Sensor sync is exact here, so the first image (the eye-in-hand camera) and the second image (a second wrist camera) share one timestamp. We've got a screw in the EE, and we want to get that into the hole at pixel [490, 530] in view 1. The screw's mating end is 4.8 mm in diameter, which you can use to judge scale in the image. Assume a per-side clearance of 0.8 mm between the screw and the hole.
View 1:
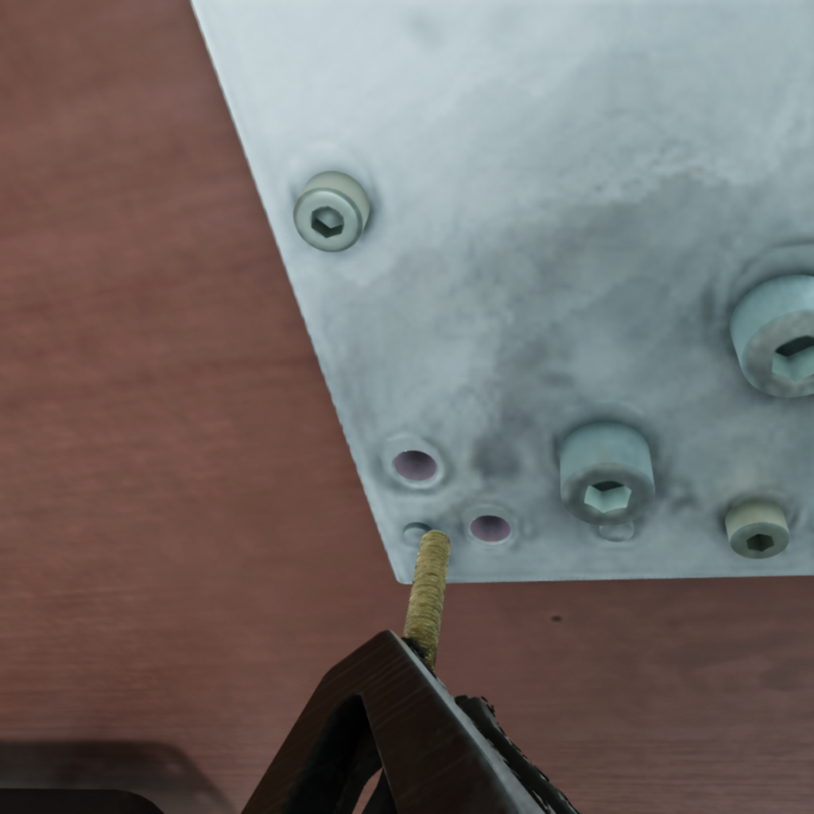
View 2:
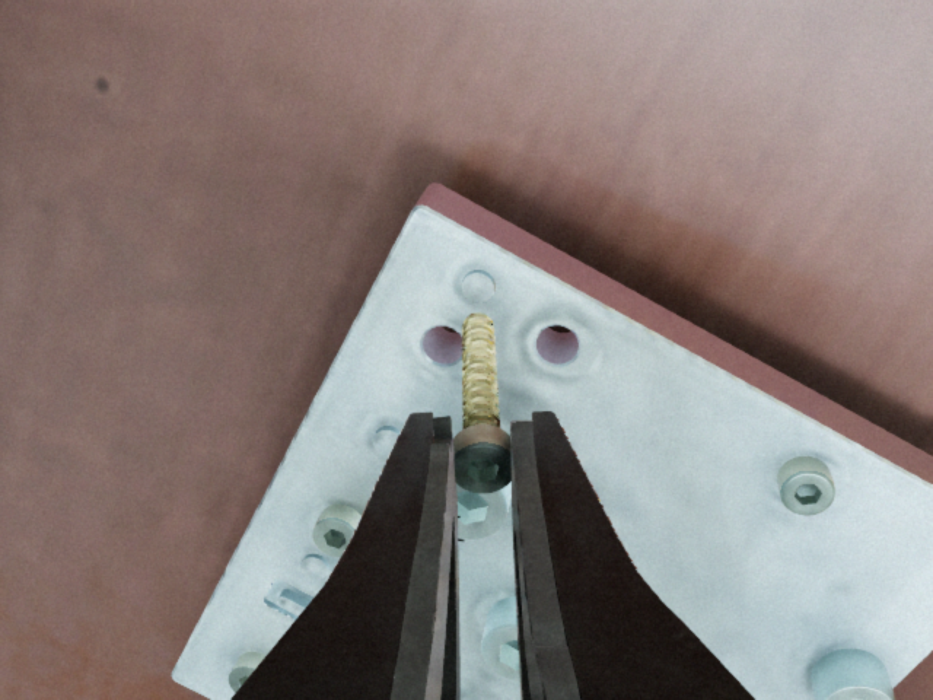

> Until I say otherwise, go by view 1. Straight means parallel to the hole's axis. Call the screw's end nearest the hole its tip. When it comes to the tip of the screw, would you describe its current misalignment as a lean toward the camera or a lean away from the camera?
Away

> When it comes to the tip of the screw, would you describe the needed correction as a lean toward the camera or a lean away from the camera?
Toward

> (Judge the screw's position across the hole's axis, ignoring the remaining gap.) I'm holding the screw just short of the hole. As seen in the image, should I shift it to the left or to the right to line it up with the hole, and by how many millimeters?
To the right, 8.5 mm

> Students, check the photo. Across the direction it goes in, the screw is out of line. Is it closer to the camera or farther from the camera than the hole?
Closer

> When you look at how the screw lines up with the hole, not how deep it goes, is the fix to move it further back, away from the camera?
Yes

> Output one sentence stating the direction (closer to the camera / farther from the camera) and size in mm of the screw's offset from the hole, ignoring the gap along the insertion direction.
The screw is 0.6 mm closer to the camera.
